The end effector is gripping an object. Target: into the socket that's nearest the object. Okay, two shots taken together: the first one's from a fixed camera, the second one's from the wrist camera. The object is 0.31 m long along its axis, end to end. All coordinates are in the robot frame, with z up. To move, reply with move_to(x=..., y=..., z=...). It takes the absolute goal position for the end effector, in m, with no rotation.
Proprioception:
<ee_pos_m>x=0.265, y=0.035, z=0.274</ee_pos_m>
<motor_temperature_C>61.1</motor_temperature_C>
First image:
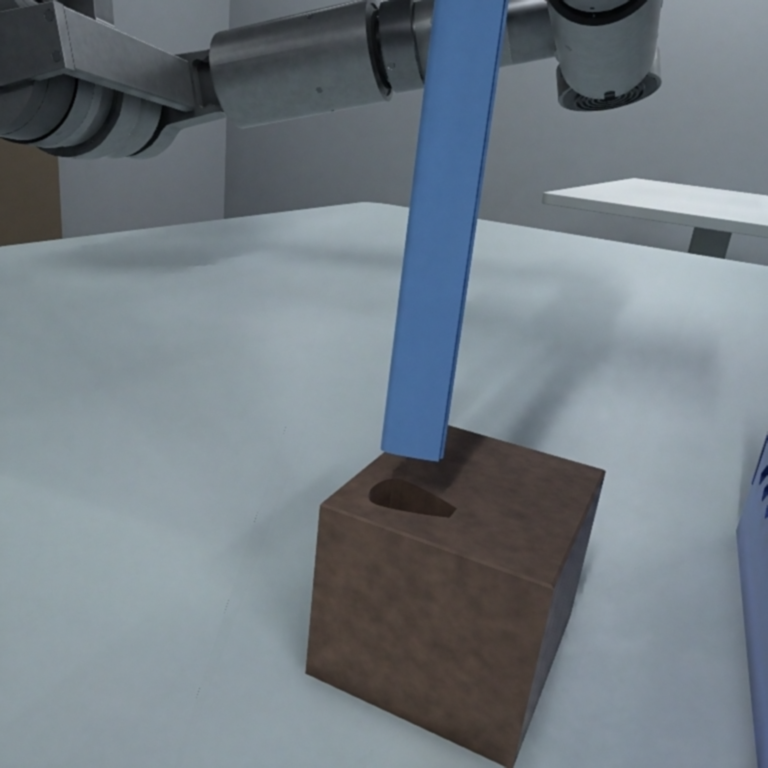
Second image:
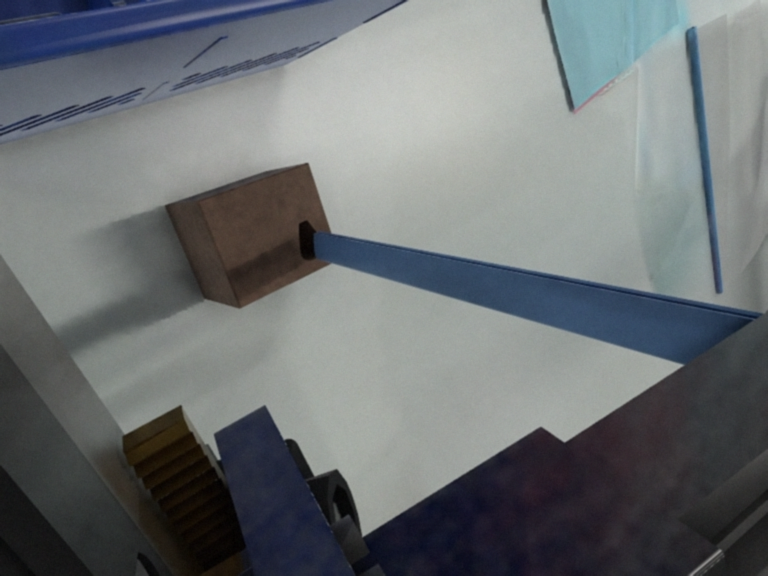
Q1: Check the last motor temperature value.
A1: 61.1 C
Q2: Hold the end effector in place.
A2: move_to(x=0.265, y=0.035, z=0.274)
